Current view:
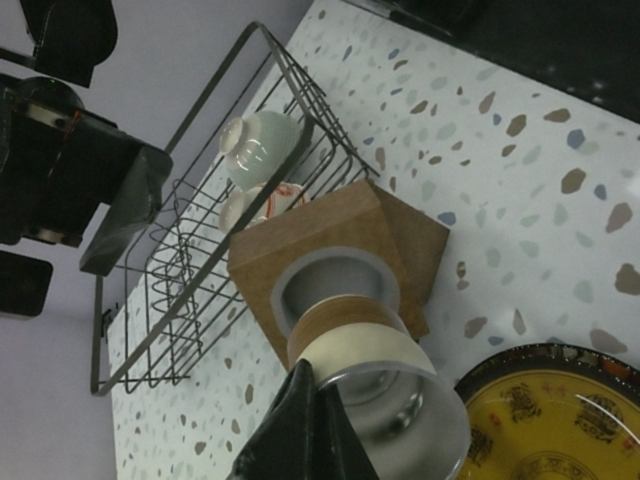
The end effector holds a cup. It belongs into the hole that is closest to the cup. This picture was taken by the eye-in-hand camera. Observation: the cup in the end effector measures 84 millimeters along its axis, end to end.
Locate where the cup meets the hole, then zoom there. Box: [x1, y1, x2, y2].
[140, 90, 530, 480]
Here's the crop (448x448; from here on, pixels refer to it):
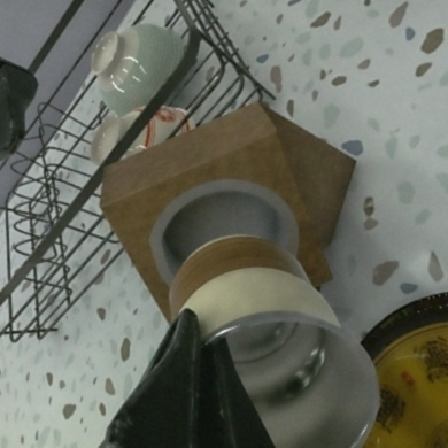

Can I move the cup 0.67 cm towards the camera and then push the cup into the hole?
No. Tilt the cup's rear end 8 degrees away from the camera, pivoting on its leading end. Then make that move, and push it straight in.
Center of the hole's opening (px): x=224, y=247
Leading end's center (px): x=236, y=292
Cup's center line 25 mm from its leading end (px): x=245, y=319
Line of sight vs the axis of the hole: 34 degrees
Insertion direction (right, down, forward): [-0.12, -0.42, 0.90]
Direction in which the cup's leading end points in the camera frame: [-0.10, -0.29, 0.95]
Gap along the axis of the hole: 3.09 cm
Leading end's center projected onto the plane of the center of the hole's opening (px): x=227, y=257
